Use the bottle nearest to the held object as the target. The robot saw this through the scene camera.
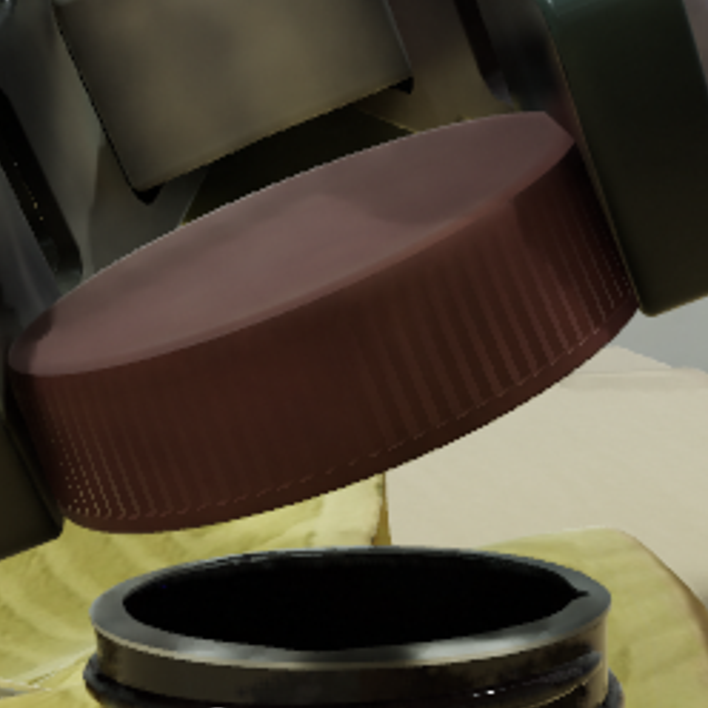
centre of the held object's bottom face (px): [342, 381]
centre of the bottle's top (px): [345, 593]
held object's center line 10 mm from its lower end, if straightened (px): [336, 231]
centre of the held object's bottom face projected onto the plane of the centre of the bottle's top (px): [350, 593]
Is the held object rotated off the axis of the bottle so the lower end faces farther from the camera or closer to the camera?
farther
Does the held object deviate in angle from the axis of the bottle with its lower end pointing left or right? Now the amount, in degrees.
19 deg right
